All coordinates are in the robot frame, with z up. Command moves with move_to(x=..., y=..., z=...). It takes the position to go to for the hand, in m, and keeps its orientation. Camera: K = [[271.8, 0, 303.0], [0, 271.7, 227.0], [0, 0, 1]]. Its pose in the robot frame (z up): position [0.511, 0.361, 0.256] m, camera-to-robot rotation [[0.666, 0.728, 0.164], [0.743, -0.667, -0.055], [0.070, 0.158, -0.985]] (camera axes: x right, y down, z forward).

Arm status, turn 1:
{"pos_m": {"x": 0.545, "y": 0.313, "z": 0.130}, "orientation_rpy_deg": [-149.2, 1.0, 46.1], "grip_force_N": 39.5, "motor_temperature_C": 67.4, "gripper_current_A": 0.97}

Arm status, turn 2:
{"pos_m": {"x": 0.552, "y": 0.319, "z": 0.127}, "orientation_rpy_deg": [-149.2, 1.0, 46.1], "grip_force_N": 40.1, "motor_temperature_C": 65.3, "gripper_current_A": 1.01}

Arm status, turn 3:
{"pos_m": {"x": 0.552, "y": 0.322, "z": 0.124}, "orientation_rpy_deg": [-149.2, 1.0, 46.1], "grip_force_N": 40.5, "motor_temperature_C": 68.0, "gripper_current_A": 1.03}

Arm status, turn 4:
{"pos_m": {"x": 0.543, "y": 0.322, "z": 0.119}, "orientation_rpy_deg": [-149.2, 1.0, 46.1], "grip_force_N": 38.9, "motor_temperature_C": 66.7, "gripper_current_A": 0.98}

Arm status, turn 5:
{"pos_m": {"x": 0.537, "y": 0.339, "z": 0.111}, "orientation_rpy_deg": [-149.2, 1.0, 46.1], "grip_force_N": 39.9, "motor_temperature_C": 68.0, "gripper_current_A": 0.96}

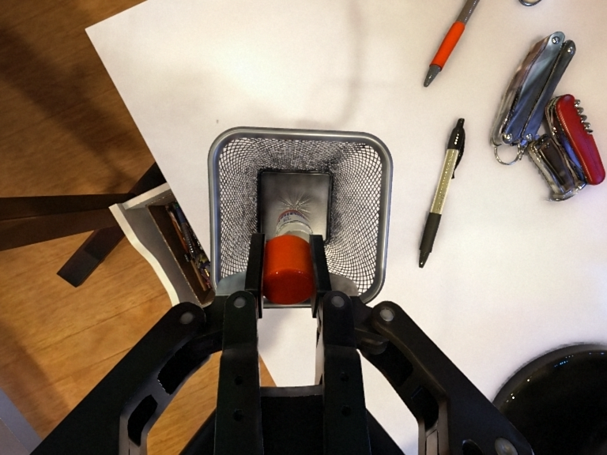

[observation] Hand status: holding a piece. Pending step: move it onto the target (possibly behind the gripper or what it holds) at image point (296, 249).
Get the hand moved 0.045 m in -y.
move_to(x=0.537, y=0.294, z=0.111)

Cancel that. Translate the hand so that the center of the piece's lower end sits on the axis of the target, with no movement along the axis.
move_to(x=0.541, y=0.343, z=0.111)
